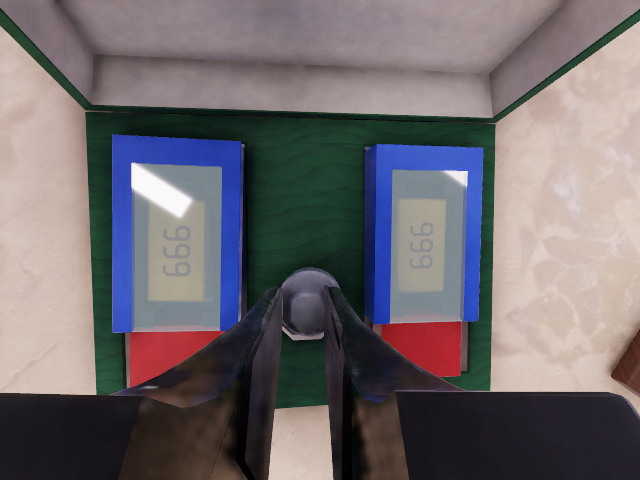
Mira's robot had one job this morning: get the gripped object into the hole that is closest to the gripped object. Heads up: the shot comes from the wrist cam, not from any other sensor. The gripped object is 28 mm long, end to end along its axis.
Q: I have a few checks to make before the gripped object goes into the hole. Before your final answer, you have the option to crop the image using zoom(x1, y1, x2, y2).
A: zoom(210, 210, 360, 360)
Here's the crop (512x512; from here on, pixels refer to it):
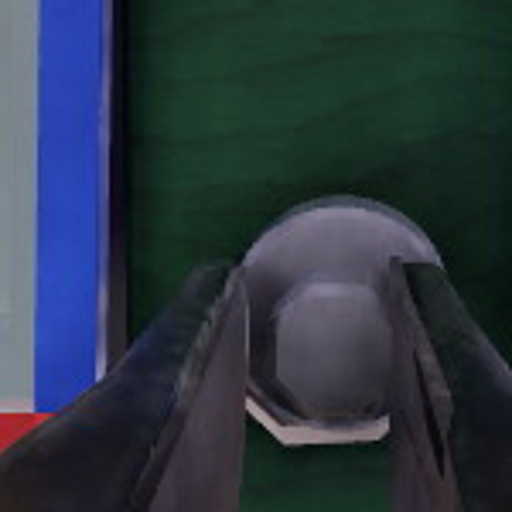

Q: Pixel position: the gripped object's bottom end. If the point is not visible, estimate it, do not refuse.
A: (342, 299)

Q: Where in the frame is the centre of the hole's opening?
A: (331, 332)

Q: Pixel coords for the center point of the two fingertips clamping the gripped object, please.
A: (335, 244)

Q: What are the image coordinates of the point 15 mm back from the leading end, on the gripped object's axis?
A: (339, 326)

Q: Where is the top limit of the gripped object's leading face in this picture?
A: (342, 194)

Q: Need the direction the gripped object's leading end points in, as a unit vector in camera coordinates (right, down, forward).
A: [0.00, -0.05, 1.00]

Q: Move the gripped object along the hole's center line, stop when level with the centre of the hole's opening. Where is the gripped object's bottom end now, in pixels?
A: (338, 292)

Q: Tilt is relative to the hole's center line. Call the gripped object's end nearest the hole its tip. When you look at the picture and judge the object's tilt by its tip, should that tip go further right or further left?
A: The tip should go further left.

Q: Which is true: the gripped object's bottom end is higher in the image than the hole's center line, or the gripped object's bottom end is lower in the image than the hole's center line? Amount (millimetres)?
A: 4.9 mm higher

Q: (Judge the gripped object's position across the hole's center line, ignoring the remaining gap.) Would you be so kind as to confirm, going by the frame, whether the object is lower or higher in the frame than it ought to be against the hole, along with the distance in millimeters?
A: Higher, 4.9 mm
